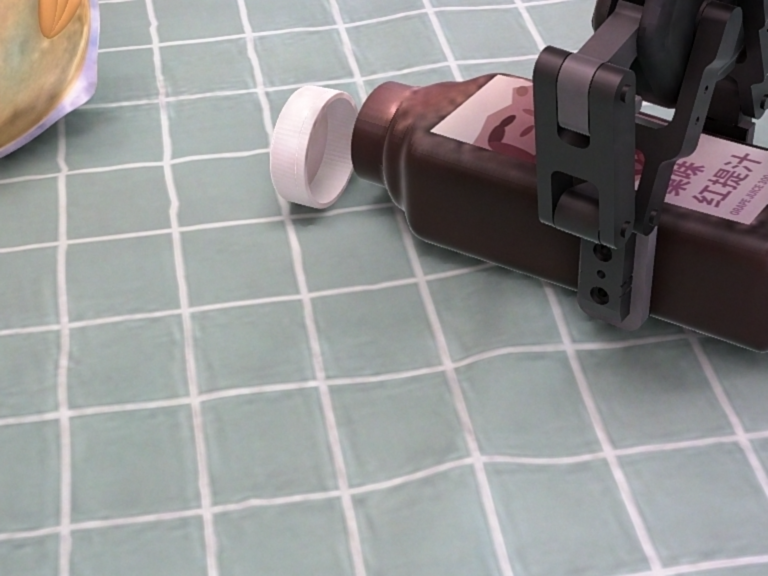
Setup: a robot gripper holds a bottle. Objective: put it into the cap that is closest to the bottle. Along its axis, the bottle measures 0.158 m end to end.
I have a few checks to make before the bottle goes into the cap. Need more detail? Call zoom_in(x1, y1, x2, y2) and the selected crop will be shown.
zoom_in(200, 0, 590, 390)
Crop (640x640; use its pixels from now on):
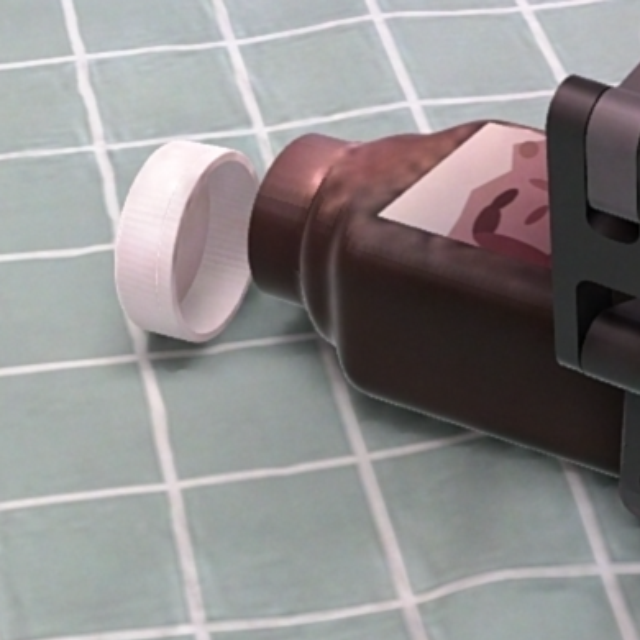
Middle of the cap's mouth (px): (217, 247)
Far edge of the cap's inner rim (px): (254, 254)
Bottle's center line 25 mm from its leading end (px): (396, 245)
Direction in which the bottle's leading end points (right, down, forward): [-0.83, -0.29, 0.48]
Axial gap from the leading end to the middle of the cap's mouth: 11 mm
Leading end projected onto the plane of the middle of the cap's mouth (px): (248, 204)
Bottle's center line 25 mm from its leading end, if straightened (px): (403, 238)

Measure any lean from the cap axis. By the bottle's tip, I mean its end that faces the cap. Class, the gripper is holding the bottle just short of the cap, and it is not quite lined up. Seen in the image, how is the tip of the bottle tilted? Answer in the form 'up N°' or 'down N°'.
up 4°

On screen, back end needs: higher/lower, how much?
Higher, 4°

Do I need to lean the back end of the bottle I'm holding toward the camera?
No.

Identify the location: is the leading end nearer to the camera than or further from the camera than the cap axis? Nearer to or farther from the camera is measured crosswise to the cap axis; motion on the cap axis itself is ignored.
Further

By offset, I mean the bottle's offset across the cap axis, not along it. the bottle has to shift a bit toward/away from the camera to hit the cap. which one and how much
toward, 10 mm
